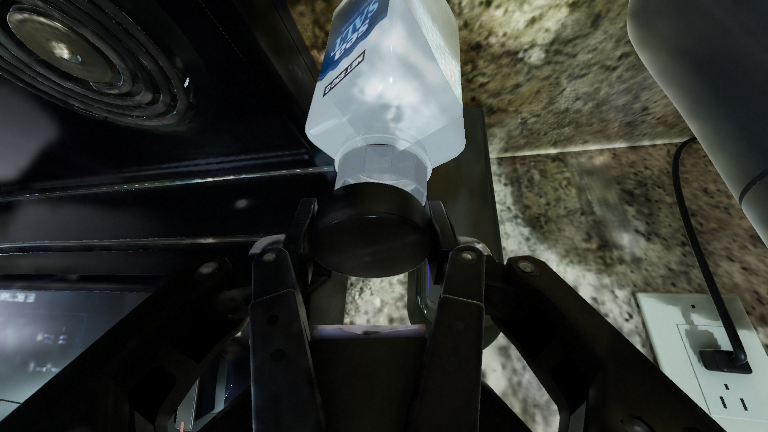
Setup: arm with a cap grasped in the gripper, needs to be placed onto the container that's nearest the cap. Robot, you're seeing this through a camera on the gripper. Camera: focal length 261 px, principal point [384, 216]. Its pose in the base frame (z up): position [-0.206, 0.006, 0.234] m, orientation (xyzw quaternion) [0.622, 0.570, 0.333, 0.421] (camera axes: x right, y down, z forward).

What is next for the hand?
Swing the cap's back end 4° to the left and 13° away from the viewer, pivoting on its leading end. Shift the cap 3.6 mm to the right and 2.7 mm away from the viewer. Then slide it straight on.
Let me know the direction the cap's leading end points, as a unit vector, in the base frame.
[0.21, -0.10, -0.97]
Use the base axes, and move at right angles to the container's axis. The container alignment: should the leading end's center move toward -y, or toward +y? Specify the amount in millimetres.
3.0 mm +y
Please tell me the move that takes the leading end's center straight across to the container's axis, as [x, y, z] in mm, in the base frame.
[3.4, 3.0, 0.0]
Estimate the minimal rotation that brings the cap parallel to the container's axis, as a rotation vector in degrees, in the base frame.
[6, 12, 0]
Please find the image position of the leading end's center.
[371, 220]
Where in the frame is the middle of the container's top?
[380, 198]
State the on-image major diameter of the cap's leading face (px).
110
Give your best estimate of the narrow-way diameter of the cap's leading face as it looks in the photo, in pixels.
67
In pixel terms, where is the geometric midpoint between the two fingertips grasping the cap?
[371, 211]
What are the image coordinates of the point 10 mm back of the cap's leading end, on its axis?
[371, 237]
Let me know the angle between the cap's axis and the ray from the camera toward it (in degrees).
53
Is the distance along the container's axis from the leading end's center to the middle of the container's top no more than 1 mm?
No
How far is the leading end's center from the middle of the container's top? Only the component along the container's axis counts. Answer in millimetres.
14.8 mm
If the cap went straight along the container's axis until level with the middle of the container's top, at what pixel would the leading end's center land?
[374, 195]
